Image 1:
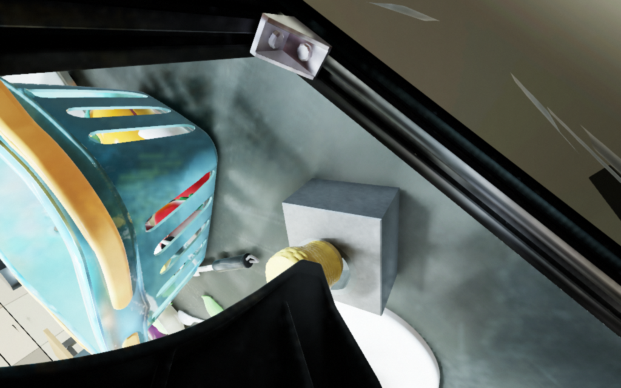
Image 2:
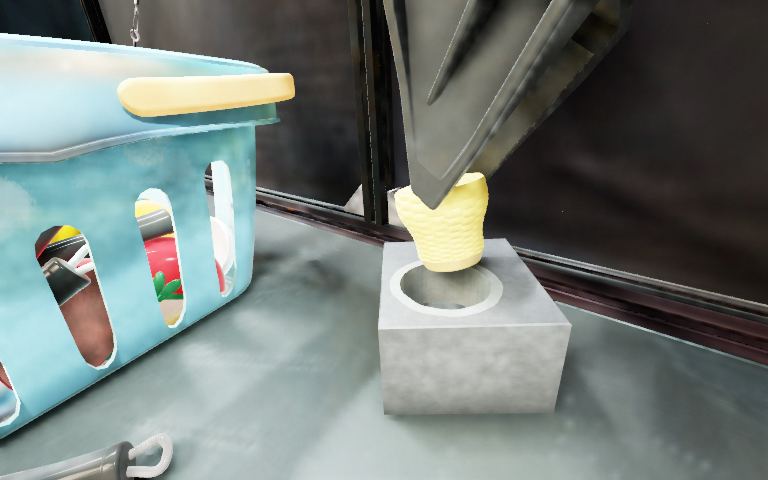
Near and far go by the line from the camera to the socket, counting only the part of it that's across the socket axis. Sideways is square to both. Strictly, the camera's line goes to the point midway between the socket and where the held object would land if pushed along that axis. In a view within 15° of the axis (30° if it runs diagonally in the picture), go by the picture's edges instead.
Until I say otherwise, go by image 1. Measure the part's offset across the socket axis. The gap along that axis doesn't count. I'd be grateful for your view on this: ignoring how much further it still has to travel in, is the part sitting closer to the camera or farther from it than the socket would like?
closer
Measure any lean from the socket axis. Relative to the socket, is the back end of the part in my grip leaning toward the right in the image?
No
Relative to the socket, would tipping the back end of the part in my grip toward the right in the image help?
Yes
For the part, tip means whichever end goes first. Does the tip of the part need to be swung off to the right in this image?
No.
